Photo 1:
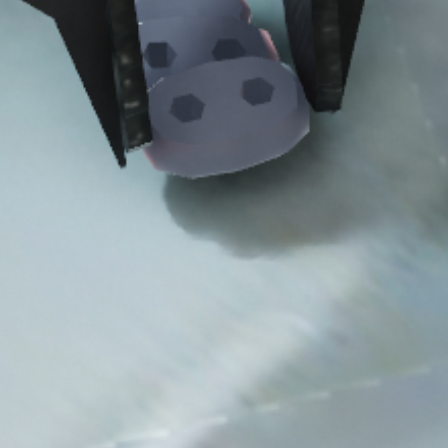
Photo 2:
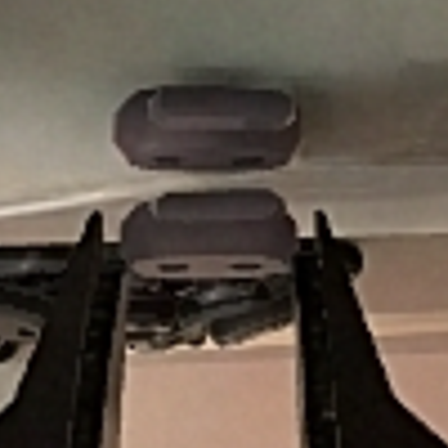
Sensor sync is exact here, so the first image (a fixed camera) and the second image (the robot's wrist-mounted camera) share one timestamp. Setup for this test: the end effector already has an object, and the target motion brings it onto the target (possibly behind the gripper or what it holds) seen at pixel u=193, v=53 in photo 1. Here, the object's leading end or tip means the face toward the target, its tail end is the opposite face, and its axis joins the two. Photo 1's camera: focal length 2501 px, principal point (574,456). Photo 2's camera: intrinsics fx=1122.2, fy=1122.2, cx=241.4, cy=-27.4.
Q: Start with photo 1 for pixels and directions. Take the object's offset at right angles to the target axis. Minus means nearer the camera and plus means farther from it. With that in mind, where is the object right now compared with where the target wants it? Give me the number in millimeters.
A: -13.7 mm
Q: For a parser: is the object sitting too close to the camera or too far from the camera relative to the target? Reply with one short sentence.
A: It is too close to the camera.
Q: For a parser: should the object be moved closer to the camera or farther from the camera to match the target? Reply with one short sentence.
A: It should be moved farther from the camera.
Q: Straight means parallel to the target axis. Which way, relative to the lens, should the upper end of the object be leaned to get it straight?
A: Toward the lens
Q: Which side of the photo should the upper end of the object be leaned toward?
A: The right.
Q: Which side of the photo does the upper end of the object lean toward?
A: The left.
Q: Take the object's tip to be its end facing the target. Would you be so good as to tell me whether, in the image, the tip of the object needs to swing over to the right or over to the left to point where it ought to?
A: It needs to swing 2° over to the left.
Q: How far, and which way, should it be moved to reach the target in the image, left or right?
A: 4.1 mm left
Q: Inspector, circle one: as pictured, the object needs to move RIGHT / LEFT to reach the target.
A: Left
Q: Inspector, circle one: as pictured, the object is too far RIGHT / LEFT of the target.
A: Right
